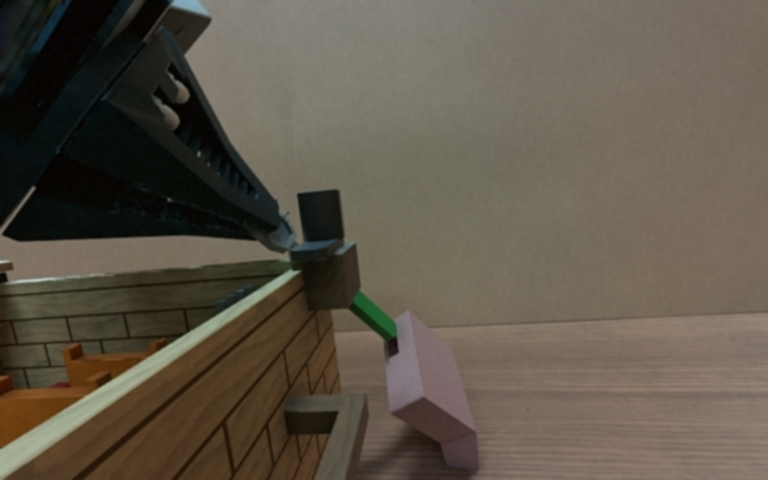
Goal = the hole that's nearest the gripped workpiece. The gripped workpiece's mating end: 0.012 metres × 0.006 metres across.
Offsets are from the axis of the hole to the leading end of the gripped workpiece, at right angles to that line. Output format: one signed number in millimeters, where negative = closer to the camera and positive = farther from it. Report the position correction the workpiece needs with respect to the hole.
-2.1
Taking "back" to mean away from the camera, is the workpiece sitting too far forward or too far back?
too far back
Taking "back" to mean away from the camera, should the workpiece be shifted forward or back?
forward
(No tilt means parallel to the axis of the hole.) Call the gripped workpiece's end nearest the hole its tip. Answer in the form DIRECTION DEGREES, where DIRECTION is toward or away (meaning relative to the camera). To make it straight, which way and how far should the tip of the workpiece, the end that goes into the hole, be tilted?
away 4.0
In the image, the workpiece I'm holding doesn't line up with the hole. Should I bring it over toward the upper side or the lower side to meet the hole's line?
lower
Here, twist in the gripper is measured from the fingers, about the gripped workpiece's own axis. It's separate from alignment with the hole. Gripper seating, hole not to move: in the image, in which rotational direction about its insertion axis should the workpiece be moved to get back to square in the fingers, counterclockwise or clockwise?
Counterclockwise
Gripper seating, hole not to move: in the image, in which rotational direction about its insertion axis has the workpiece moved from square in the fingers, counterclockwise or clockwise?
Clockwise
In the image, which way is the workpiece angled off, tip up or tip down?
Tip down
